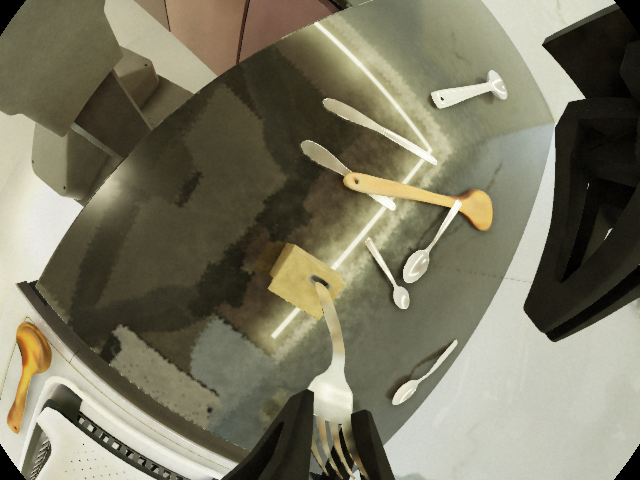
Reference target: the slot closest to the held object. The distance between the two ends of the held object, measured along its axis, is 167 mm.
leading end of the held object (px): (320, 283)
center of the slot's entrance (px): (319, 282)
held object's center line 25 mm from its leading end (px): (322, 295)
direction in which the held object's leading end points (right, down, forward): [-0.06, -0.19, 0.98]
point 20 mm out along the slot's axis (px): (320, 290)
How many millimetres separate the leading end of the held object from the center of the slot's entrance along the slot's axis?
Hard to tell at this size: about 0 to 12 mm. A closer look would help.
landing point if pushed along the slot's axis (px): (320, 283)
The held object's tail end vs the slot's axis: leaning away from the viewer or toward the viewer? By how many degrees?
4 degrees away
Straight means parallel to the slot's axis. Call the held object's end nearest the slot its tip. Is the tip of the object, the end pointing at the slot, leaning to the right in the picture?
No
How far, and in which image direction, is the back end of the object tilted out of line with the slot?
2° to the right
